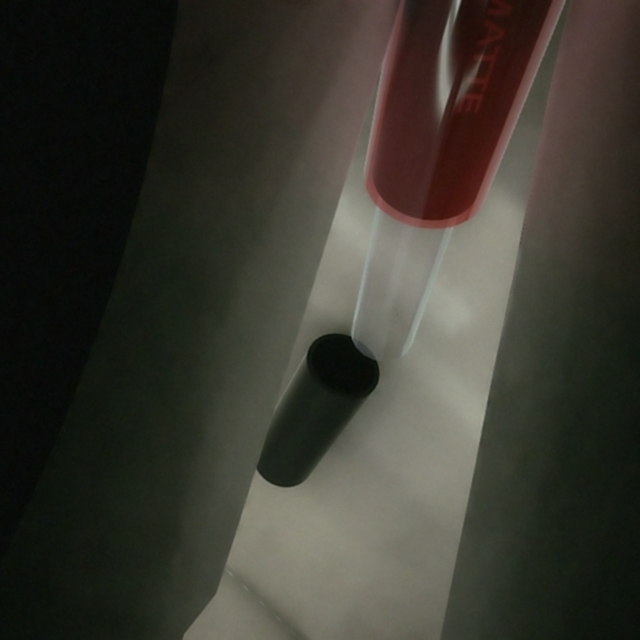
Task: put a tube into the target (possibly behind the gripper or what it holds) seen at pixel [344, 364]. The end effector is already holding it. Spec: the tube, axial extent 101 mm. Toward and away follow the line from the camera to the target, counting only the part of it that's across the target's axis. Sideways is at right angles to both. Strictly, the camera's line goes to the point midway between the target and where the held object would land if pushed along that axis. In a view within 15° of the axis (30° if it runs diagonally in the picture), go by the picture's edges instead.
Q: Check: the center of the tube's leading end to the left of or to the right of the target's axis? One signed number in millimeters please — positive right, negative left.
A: 2.4
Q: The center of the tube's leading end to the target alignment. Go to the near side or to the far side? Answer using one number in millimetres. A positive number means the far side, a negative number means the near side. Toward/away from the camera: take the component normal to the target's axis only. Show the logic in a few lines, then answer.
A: Leading end at (382, 334), target at (344, 364)
Gap along the axis ≈ 8.9 mm
Pushed straight in, it lands at (362, 363)
Its miss has a component of 11.3 px to the far side
Scale that way ≈ 4.47 px/mm
Offset = 11.3 / 4.47 = 2.5 mm
So: -2.5
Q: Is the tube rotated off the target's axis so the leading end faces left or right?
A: Right
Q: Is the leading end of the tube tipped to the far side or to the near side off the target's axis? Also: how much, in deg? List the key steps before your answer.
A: If it were straight, the tube would be seen about 43° from end-on
It's seen about 32° from end-on
Its tail end leans 43 - 32 = 11° to the near side, so its leading end points to the far side
So: 11° to the far side
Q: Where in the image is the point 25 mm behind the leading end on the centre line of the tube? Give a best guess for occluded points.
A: (409, 237)
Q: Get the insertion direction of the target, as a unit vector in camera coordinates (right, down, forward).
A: [-0.32, 0.58, 0.75]
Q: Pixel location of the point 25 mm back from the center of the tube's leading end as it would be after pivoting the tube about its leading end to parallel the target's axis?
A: (453, 230)
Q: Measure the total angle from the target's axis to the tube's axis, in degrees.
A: 16
